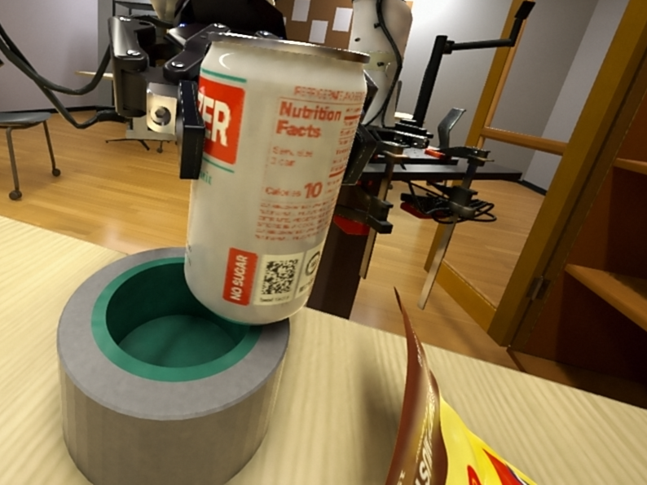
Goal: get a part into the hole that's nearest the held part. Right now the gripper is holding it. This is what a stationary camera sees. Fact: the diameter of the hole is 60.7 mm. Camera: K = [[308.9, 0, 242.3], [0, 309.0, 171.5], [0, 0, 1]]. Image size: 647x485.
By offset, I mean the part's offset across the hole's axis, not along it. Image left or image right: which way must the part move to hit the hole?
Image left
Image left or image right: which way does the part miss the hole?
Image right
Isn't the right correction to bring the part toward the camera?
Yes
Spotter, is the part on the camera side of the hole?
No
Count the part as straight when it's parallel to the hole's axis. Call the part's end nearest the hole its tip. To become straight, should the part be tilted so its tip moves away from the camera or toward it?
It should be tilted so its tip moves toward the camera.
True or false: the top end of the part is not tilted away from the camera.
True
